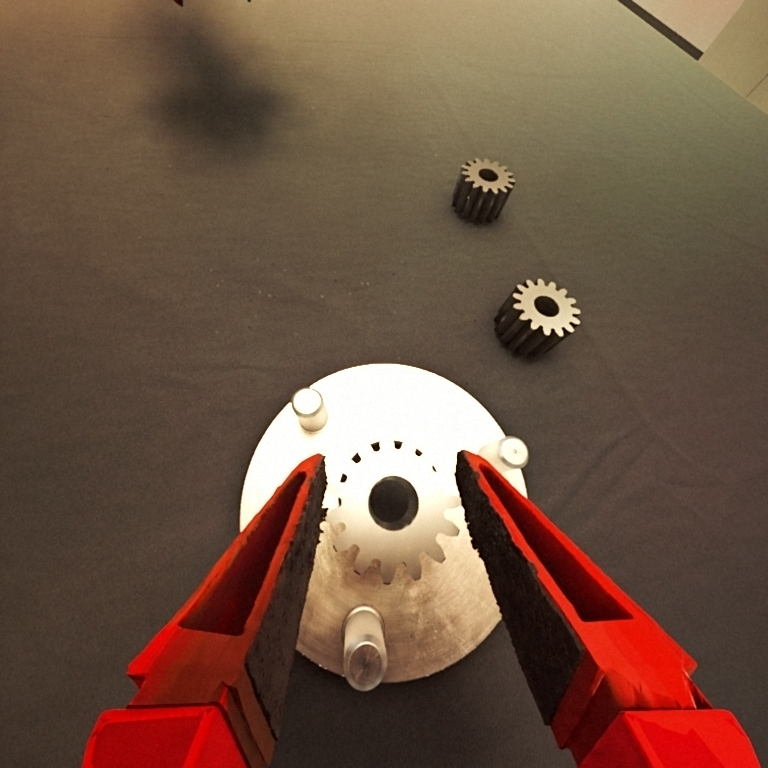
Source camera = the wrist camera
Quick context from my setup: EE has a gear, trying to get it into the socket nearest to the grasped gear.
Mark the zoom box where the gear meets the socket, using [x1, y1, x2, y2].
[260, 370, 500, 610]
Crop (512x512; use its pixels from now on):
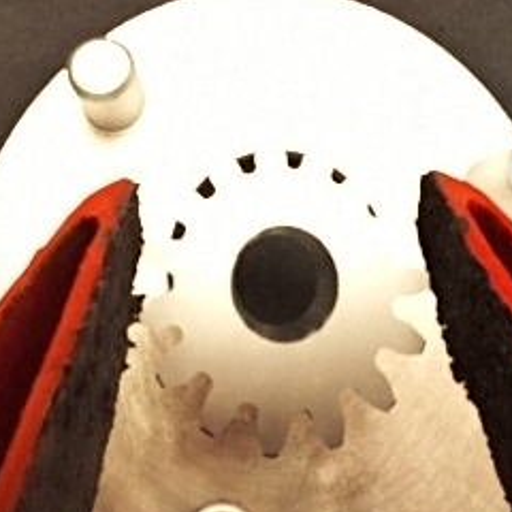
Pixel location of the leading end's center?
(275, 278)
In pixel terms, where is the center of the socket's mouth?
(280, 261)
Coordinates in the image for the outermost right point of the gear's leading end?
(391, 279)
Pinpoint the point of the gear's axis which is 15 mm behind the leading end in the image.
(280, 280)
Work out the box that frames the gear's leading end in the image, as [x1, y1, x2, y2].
[159, 161, 391, 413]
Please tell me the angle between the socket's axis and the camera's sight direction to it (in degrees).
7°
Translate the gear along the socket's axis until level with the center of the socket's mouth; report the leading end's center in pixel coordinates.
(262, 279)
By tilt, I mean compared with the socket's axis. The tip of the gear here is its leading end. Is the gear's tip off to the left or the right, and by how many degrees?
The right, 4°
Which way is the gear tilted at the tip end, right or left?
Right
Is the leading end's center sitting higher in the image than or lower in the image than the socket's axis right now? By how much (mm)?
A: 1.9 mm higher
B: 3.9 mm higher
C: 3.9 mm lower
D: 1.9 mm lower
C
